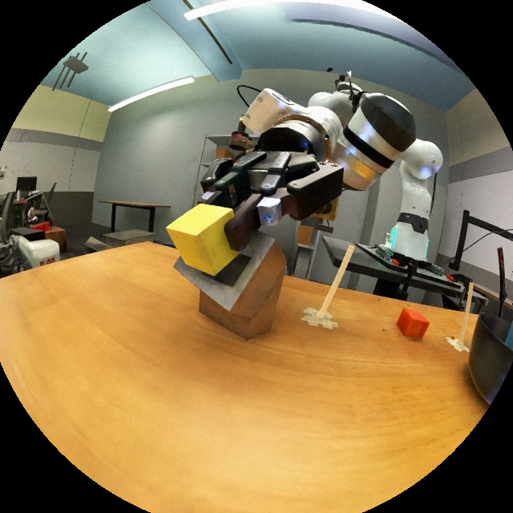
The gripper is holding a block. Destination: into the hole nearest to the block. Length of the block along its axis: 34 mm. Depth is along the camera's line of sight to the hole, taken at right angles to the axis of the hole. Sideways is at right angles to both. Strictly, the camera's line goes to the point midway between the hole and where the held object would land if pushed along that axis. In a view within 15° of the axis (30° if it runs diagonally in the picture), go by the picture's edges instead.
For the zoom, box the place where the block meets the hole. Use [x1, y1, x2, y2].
[140, 200, 280, 340]
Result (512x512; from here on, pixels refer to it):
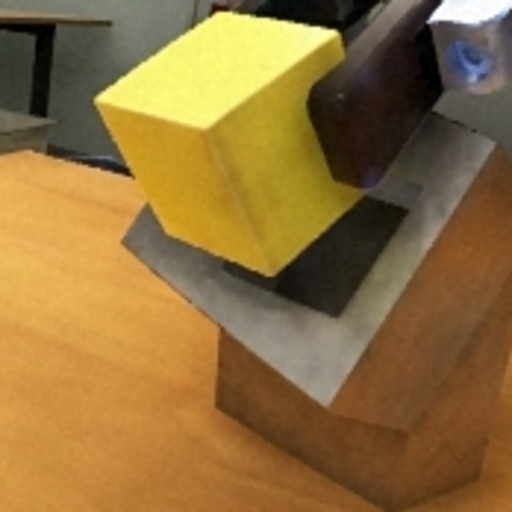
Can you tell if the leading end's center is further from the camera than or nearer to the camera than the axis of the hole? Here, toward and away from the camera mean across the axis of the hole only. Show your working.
Leading end at (269, 210), hole at (317, 230)
Gap along the axis ≈ 7.4 mm
Pushed straight in, it lands at (288, 224)
Its miss has a component of 26.9 px further from the camera
Scale that way ≈ 4.21 px/mm
Offset = 26.9 / 4.21 = 6.4 mm
Final answer: Further
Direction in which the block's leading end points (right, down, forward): [0.14, 0.70, 0.70]
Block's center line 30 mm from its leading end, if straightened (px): (176, 140)
